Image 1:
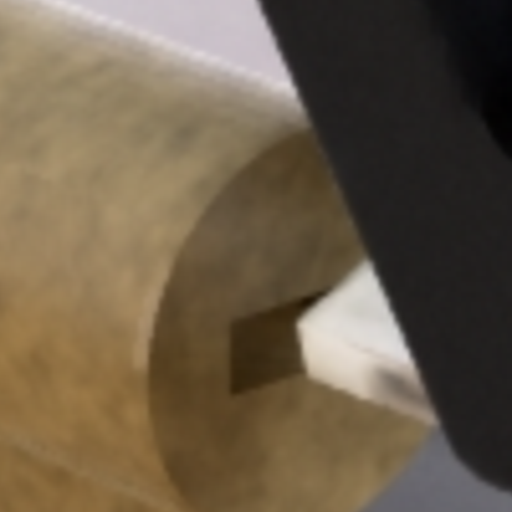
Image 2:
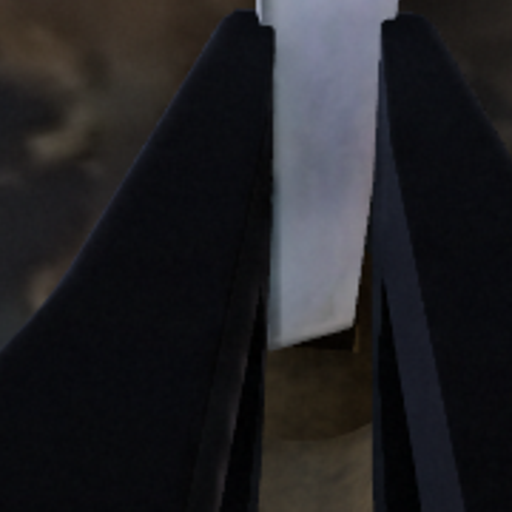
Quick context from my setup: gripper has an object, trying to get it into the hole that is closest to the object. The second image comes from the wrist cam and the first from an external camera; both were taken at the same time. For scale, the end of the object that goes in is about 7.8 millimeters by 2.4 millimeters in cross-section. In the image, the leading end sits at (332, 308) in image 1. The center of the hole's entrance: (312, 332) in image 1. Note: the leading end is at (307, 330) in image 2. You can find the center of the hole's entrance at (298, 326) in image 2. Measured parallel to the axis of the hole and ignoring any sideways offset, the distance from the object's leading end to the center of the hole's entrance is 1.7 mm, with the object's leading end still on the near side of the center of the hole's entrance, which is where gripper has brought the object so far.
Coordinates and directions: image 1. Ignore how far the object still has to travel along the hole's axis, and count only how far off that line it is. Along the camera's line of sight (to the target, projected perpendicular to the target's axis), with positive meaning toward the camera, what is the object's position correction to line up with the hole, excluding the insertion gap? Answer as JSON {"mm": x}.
{"mm": -1}

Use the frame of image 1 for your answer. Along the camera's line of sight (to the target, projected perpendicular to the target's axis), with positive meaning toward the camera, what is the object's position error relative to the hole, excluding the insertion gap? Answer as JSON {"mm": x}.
{"mm": 1}

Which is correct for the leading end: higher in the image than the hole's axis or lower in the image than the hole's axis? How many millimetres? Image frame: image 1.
1 mm higher

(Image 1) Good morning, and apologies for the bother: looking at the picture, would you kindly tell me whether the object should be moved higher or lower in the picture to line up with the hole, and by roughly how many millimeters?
Lower, by 1 mm

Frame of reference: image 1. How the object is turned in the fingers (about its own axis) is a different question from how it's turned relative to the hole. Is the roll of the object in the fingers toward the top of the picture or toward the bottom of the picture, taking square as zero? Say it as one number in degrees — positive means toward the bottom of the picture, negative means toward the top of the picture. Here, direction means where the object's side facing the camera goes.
11

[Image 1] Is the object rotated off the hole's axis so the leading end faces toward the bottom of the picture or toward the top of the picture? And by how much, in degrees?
3° down

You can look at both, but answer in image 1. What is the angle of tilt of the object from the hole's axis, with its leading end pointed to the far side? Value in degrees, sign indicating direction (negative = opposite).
-2

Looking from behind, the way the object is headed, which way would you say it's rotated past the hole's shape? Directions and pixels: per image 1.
Counterclockwise.
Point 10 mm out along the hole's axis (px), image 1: (489, 403)
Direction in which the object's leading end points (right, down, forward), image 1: [-0.67, -0.26, 0.69]
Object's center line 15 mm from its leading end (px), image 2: (316, 166)
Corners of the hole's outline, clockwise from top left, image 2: (238, 302), (359, 312), (358, 352), (235, 341)
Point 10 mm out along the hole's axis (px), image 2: (311, 219)
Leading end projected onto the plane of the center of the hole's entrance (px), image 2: (304, 348)
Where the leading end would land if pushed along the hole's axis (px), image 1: (302, 296)

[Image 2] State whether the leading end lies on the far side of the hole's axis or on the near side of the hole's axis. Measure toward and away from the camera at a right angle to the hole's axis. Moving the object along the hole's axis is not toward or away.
Near side
